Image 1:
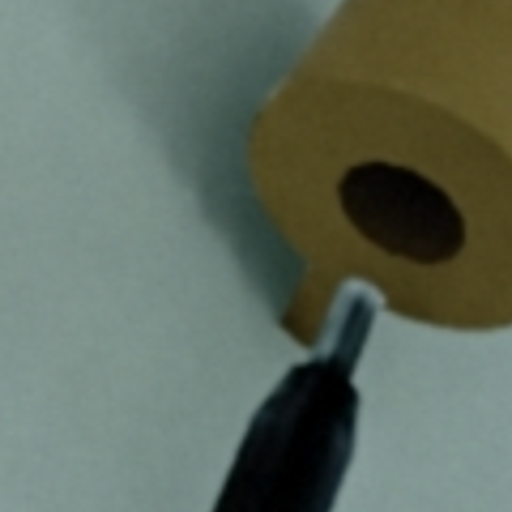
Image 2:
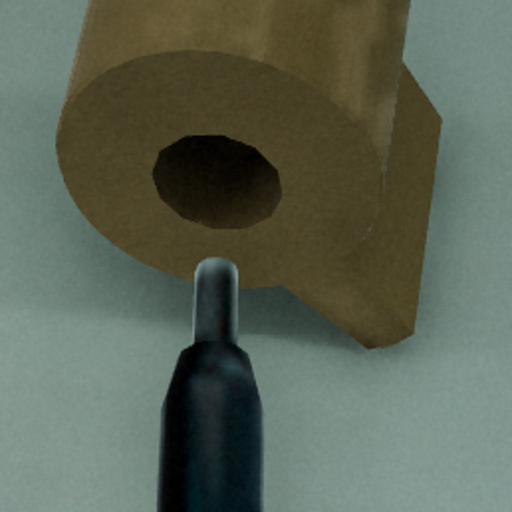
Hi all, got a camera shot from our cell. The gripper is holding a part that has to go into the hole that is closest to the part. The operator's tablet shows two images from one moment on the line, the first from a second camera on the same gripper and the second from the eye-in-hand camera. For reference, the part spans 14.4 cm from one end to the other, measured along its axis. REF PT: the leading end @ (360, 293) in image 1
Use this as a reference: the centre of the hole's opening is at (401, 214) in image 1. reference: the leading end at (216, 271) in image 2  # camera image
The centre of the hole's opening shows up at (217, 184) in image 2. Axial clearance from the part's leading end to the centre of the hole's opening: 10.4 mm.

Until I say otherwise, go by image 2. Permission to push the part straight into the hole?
No. Swing the part's rear end 7.4 deg to the left and 3.9 deg away from the viewer, pivoting on its leading end. Then slide it straight in.
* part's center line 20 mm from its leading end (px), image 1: (293, 459)
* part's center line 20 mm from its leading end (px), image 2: (212, 435)
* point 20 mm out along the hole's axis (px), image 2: (186, 344)
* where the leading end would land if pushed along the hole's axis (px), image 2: (231, 191)
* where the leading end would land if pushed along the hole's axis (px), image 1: (401, 225)
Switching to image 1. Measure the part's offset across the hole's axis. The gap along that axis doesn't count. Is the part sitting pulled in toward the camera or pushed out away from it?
Pushed out away from the camera, 1.7 mm.
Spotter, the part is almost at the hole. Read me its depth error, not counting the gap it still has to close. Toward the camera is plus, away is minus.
-1.7 mm
